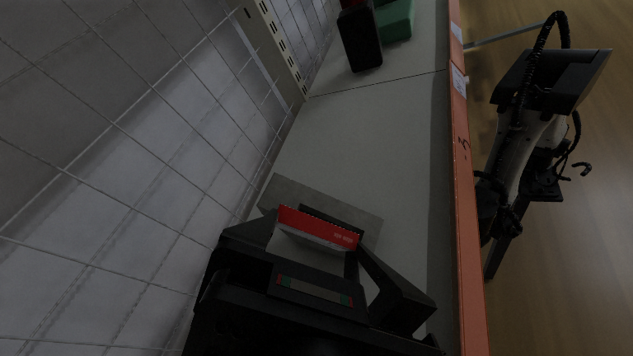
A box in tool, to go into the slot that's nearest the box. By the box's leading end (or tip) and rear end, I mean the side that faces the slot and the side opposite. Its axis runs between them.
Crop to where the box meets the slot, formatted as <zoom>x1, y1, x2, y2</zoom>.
<zoom>210, 120, 410, 320</zoom>
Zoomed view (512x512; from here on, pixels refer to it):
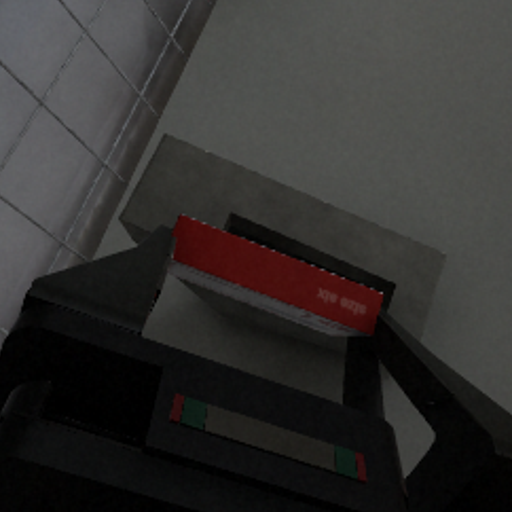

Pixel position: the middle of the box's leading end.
[251, 284]

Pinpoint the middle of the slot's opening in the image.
[305, 264]

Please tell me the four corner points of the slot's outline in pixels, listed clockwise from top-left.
[230, 211], [396, 284], [384, 320], [215, 245]

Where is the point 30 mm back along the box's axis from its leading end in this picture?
[272, 277]

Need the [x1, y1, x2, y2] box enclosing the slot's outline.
[215, 211, 396, 320]

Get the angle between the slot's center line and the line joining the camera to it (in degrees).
12°

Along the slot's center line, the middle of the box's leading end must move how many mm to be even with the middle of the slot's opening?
Hard to tell from nearly end-on: about 2 to 26 mm. A side view would help.

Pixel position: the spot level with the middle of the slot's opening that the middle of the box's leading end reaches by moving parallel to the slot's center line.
[250, 287]

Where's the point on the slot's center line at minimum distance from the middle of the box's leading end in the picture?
[308, 261]

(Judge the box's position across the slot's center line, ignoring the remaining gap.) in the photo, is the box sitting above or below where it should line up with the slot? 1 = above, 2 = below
2

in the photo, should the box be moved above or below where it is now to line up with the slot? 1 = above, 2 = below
1

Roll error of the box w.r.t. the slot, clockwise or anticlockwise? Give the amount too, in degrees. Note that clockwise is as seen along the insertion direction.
Anticlockwise, 4°

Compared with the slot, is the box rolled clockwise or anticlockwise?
Anticlockwise

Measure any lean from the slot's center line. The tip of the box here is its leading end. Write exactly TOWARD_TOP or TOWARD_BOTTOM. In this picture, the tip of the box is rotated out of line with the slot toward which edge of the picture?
TOWARD_TOP

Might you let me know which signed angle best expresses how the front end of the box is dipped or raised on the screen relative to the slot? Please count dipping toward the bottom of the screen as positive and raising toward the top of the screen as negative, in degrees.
-4°

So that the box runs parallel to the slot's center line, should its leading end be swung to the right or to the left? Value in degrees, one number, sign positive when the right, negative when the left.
10

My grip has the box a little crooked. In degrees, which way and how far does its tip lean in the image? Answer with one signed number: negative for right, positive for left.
10°
